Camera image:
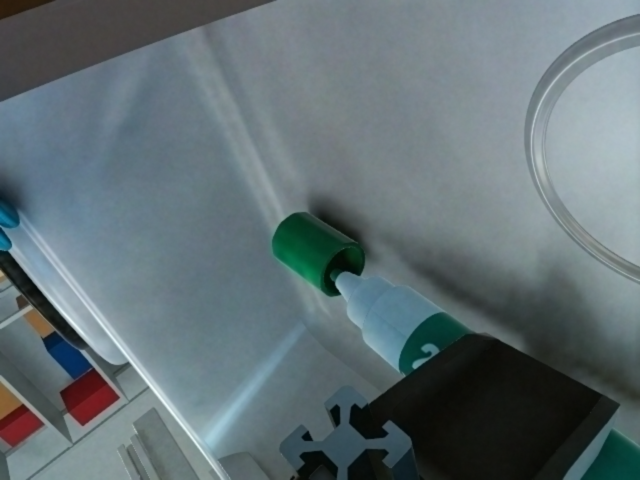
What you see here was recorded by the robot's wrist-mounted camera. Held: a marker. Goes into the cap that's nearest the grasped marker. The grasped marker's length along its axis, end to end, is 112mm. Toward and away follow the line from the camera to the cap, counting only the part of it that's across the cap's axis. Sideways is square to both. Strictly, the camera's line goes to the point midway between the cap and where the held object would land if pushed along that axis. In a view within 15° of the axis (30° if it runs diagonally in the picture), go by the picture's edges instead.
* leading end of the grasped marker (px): [334, 273]
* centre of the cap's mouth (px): [343, 270]
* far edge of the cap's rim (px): [356, 278]
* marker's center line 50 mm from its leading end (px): [481, 388]
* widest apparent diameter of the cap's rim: 50 px
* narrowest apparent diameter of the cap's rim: 31 px
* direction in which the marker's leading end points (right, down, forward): [-0.59, -0.43, 0.68]
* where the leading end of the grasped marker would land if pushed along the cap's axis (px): [332, 271]
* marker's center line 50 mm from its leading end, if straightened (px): [489, 379]
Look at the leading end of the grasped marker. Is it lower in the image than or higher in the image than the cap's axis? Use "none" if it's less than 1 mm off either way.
lower
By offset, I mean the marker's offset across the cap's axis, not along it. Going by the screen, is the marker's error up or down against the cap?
The error is down on the screen.
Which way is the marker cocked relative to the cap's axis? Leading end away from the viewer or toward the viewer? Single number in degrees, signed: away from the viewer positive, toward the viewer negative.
1
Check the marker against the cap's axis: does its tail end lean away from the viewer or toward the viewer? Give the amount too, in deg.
toward, 1°
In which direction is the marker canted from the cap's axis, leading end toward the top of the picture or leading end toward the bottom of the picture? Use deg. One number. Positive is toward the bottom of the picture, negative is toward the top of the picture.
-3
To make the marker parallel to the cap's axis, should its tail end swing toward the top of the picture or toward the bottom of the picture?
up
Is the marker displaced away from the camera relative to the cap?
No
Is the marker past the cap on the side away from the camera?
No
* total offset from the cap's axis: 4.4 mm
